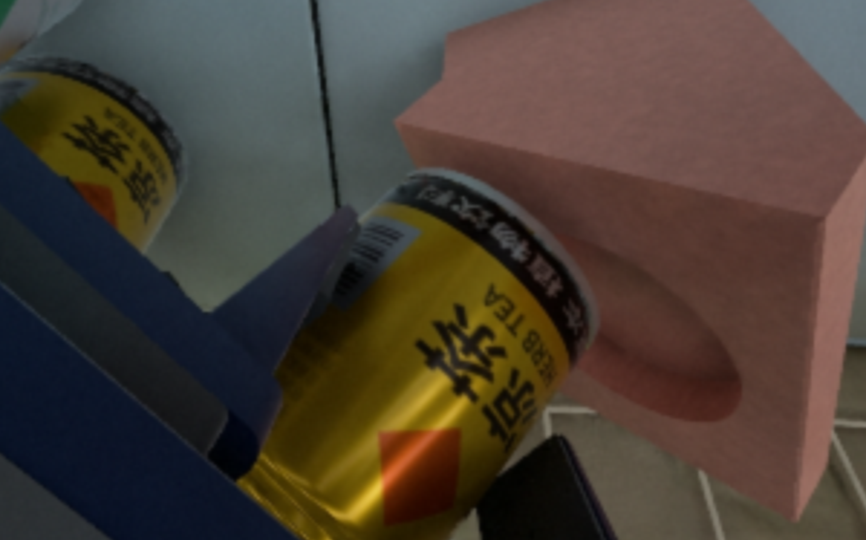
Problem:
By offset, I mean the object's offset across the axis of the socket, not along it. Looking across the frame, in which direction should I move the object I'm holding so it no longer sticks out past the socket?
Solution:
To the right.
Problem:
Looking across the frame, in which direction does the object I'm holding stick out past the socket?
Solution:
To the left.
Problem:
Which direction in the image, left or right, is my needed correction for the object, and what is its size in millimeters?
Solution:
Right, 34.4 mm
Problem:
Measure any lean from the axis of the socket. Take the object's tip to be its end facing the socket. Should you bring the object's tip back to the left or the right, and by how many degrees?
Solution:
The right, 2°
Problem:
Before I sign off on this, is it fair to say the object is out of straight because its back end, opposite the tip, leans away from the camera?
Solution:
No
